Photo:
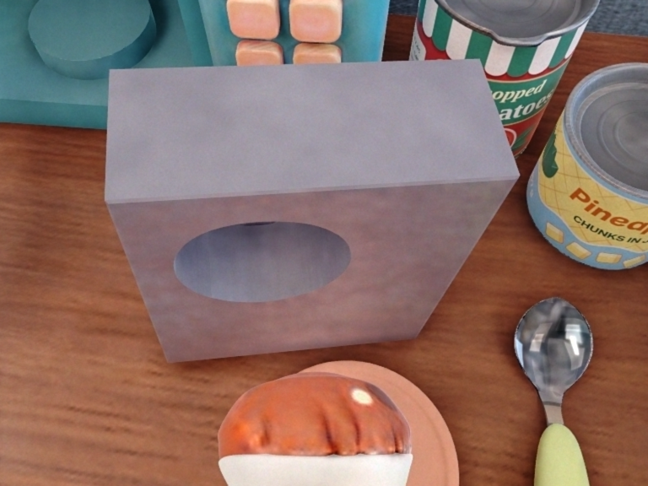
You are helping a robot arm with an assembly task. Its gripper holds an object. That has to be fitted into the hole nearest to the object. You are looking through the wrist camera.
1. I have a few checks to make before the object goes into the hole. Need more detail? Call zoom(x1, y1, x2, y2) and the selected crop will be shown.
zoom(140, 110, 510, 480)
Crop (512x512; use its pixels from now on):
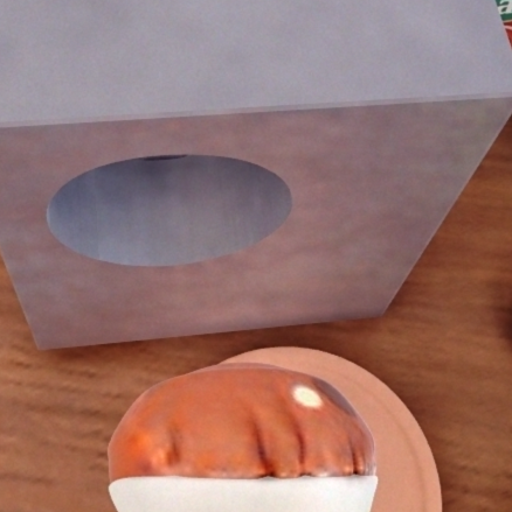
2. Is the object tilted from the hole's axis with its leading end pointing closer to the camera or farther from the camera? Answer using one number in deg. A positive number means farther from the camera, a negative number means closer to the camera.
-1.7
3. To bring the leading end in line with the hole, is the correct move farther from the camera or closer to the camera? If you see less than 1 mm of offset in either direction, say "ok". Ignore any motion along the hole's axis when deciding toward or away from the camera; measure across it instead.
Closer
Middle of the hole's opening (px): (171, 215)
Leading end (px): (237, 369)
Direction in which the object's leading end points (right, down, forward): [-0.06, -0.89, 0.45]
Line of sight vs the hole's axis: 63.2°
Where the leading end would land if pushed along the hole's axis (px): (218, 220)
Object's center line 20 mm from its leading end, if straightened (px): (251, 475)
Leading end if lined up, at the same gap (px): (186, 368)
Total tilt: 4.9°
